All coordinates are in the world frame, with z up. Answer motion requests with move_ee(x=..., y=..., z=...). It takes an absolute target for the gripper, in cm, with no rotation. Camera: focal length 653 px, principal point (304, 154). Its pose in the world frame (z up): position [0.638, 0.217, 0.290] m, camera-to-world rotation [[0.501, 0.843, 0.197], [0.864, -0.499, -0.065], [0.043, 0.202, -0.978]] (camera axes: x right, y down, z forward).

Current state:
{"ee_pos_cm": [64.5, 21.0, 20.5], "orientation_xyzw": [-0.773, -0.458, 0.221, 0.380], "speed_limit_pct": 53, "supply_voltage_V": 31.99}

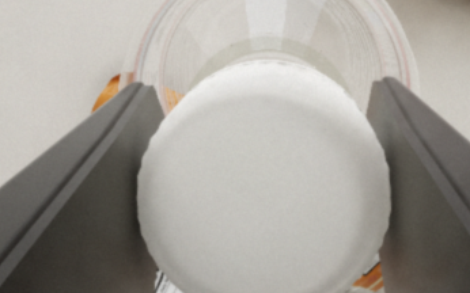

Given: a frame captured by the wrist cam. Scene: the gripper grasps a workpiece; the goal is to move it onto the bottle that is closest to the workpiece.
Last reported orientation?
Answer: [-0.773, -0.458, 0.221, 0.380]

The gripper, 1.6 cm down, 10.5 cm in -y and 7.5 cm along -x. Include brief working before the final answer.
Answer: Now at [64.5, 21.0, 20.5]
Move by [-7.5, -10.5, -1.6]
x: 64.5 - 7.5 = 57.0
y: 21.0 - 10.5 = 10.5
z: 20.5 - 1.6 = 18.9
Answer: move_ee(x=57.0, y=10.5, z=18.9)

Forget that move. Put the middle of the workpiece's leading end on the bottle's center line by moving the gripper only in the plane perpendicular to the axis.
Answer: move_ee(x=64.4, y=21.1, z=20.5)
